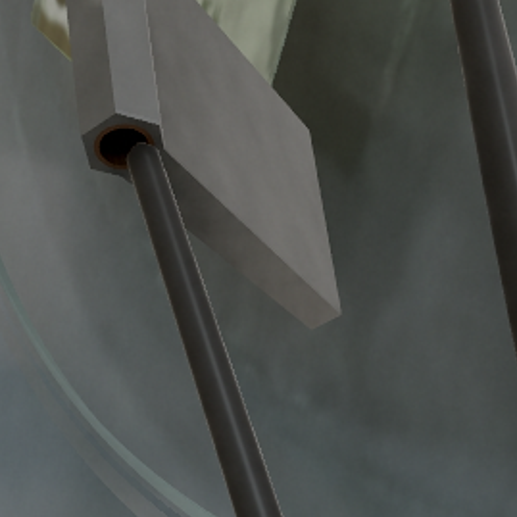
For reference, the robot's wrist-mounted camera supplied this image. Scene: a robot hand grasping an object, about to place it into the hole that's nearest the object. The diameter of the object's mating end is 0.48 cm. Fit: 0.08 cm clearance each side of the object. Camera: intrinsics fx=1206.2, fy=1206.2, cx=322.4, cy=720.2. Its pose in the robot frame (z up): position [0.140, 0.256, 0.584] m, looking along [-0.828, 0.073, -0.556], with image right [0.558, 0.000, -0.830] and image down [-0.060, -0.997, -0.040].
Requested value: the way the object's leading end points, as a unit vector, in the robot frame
[-0.36, 0.93, 0.11]
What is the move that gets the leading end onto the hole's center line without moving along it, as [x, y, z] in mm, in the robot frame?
[-1.1, -0.3, 1.7]
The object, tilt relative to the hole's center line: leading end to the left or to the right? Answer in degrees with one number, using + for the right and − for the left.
-9
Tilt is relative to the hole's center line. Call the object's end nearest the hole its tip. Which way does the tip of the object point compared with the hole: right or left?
Left
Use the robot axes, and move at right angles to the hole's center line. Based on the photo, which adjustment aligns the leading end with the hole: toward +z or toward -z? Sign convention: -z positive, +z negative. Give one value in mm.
-2
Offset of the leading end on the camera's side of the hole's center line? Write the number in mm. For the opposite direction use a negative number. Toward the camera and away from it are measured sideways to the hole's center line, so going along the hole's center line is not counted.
0
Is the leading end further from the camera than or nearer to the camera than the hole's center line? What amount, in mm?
0 mm
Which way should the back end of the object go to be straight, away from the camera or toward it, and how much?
Away from the camera, 2 degrees.
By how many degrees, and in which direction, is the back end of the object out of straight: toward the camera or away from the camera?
2°, toward the camera
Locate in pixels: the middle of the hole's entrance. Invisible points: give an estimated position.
[124, 147]
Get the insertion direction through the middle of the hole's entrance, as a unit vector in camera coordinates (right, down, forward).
[-0.15, -0.95, 0.29]
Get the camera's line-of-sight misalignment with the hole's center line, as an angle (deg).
47°
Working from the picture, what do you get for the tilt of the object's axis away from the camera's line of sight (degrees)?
46°
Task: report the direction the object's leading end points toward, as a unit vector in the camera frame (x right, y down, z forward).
[-0.29, -0.91, 0.30]
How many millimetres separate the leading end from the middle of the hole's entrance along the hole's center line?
1 mm
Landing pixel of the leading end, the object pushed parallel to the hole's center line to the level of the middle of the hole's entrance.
[140, 145]
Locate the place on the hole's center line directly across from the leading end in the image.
[125, 153]
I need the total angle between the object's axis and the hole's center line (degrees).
9°
